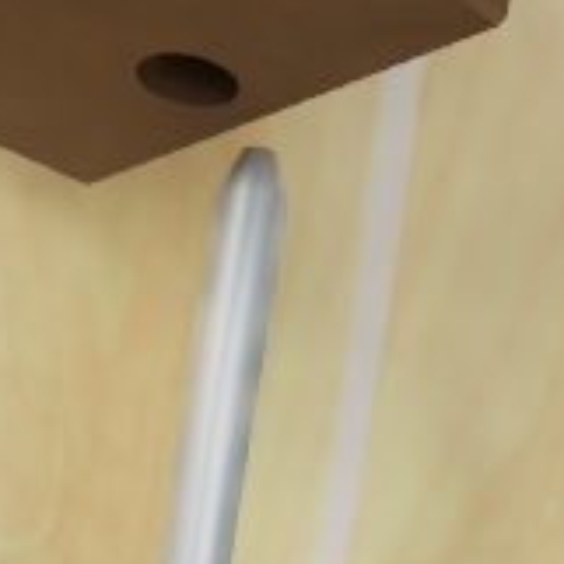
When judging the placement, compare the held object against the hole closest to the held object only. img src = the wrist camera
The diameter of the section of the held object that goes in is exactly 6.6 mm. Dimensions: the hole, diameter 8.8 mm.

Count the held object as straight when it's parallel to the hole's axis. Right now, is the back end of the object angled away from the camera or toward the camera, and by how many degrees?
Away from the camera, 4.0 degrees
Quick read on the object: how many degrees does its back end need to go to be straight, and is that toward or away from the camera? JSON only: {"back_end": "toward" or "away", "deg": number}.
{"back_end": "toward", "deg": 4.0}
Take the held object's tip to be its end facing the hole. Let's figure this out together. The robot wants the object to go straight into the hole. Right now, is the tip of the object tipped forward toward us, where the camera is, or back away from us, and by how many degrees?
Forward toward us, 4.0 degrees.
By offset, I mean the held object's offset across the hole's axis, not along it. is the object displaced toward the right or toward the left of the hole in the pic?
toward the right
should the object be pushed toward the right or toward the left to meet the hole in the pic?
toward the left
